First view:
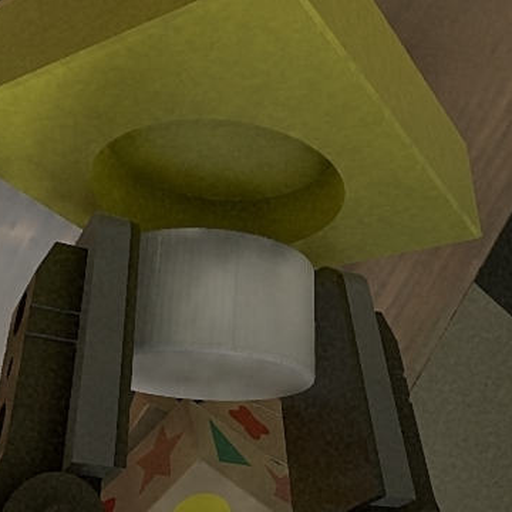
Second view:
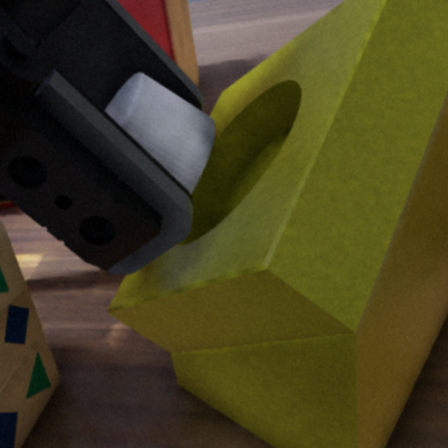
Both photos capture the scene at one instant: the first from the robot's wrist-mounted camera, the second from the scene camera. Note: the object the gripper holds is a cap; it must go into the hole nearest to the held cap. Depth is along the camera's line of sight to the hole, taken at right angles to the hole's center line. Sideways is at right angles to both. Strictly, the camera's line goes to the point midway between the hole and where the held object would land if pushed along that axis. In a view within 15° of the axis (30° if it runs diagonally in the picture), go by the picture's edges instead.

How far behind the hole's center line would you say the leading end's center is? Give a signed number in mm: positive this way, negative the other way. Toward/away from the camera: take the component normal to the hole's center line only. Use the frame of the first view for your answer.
13.1
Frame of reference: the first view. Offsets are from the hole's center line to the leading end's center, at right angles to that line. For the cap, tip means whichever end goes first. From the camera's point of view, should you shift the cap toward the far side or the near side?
The near side
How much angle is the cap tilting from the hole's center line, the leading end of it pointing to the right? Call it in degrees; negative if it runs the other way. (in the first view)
-1
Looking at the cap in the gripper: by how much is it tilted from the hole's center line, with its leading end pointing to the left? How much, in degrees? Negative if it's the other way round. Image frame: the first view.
1
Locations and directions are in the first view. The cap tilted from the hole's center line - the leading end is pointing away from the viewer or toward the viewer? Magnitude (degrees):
4° toward
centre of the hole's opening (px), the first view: (216, 194)
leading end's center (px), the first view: (209, 268)
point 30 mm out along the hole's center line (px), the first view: (199, 378)
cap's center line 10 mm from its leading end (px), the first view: (205, 326)
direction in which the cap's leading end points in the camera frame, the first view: [0.05, -0.84, 0.55]
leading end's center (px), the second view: (165, 191)
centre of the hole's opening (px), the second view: (229, 163)
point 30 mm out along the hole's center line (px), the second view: (118, 78)
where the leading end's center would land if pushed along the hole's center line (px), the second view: (192, 210)
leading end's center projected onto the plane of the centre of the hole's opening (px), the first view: (212, 230)
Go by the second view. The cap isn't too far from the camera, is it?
Yes, it is.
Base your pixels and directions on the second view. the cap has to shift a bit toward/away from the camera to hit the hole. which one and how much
toward, 1.2 mm
